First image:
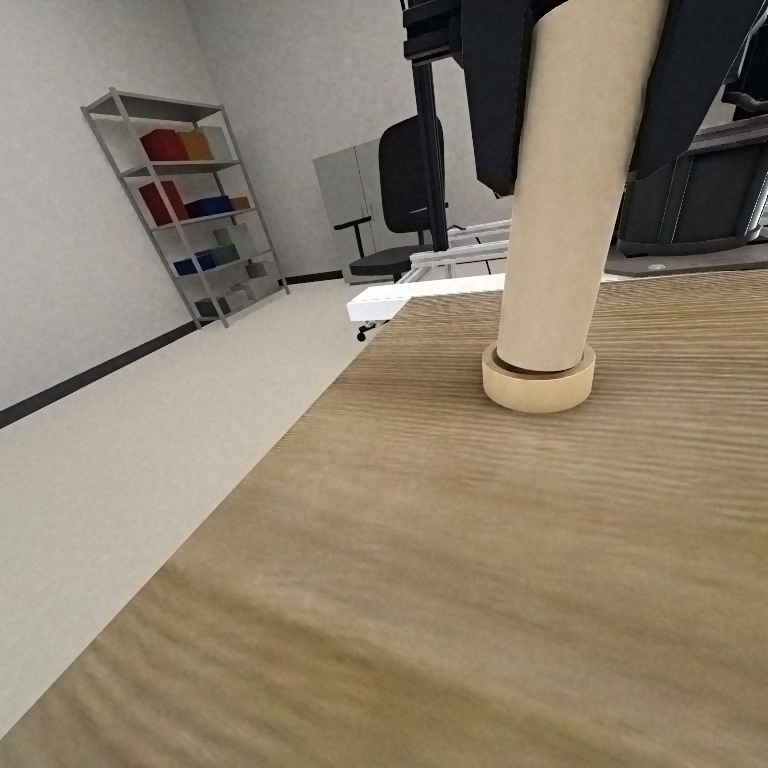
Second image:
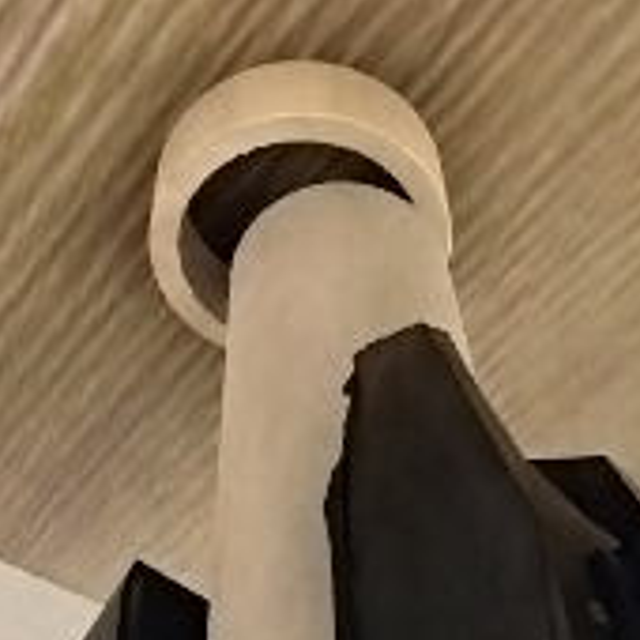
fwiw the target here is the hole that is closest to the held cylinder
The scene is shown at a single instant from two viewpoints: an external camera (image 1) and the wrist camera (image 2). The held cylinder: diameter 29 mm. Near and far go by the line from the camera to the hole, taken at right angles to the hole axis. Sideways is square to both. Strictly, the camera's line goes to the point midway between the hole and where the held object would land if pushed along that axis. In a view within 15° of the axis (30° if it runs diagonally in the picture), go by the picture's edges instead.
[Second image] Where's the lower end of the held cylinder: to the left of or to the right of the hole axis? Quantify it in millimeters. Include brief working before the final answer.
Leading end at [338, 281], hole at [299, 250]
Gap along the axis ≈ 2.9 mm
Pushed straight in, it lands at [337, 269]
Its miss has a component of 37.3 px right
Scale that way ≈ 7.37 px/mm
Offset = 37.3 / 7.37 = 5.1 mm
Answer: Right, 5.1 mm
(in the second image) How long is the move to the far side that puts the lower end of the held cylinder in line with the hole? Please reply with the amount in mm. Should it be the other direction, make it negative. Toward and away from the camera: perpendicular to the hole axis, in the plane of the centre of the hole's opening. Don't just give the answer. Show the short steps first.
The second image: leading end at [338, 281], hole at [299, 250]
The first image: leading end at [536, 354], hole at [535, 353]
Let g be the gap along the axis, d the offset away from the second image's camera, and s the offset to the right in the second image
s ≈ 5.1 mm
In the second image it looks 4.3 mm out along the axis: 0.57 g + 0.82 d - 0.02 s = 4.3
In the first image it looks -0.2 mm out along the axis: 0.88 g - 0.29 d - 0.36 s = -0.2
Solving: g = 3.0 mm, d = 3.3 mm
Answer: -3.3
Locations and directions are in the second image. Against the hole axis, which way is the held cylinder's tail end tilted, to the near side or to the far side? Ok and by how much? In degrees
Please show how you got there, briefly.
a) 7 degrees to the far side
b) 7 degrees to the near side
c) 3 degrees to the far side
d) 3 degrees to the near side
If it were straight, the held cylinder would be seen about 36° from end-on
It's seen about 29° from end-on
Its tail end leans 36 - 29 = 7° to the near side, so its leading end points to the far side
Answer: b
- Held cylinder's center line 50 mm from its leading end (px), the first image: [563, 203]
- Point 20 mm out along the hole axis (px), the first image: [537, 305]
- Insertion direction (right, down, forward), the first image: [0.20, 0.84, 0.50]
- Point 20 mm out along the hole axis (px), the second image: [301, 343]
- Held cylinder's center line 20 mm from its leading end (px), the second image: [345, 360]
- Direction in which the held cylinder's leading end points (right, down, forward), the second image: [0.01, -0.57, 0.82]
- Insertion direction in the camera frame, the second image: [0.02, -0.67, 0.74]
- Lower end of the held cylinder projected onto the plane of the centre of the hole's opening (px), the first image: [536, 360]
